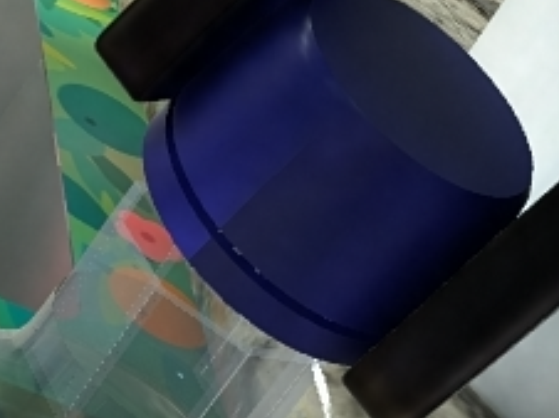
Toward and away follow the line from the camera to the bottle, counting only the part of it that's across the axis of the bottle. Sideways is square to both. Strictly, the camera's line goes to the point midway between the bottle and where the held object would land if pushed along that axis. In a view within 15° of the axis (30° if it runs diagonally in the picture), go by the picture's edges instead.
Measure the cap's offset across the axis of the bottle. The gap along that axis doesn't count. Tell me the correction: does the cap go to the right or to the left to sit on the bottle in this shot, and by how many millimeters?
To the left, 1.4 millimeters
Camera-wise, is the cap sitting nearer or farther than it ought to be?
farther
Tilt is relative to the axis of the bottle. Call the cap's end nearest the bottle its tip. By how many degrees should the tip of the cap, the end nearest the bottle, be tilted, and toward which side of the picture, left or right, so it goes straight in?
7° to the right
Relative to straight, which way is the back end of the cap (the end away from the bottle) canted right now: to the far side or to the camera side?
Camera side
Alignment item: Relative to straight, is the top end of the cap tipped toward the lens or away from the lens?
The top end is tipped 9° toward the lens.
